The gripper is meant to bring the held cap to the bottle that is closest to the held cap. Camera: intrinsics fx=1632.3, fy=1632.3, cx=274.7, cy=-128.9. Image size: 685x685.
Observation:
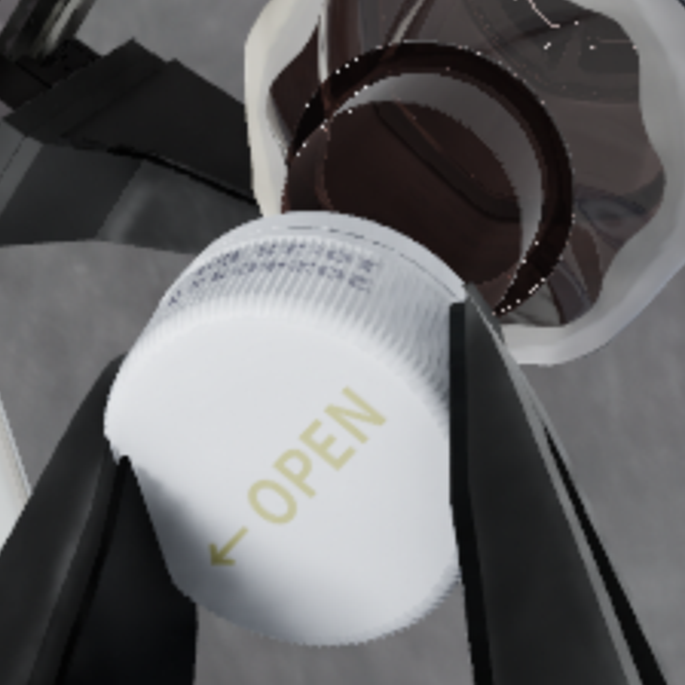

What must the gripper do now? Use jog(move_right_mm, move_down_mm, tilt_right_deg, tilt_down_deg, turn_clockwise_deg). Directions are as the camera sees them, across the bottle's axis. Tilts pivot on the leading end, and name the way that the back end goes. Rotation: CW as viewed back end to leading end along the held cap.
jog(-0.1, -5.2, -1, -9, 0)
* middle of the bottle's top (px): [398, 224]
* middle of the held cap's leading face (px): [331, 375]
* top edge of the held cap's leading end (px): [326, 210]
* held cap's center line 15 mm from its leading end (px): [284, 480]
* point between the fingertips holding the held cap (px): [304, 368]
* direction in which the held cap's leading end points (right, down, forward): [0.27, -0.24, 0.93]
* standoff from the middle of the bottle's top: 25.5 mm
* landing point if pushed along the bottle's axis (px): [399, 275]
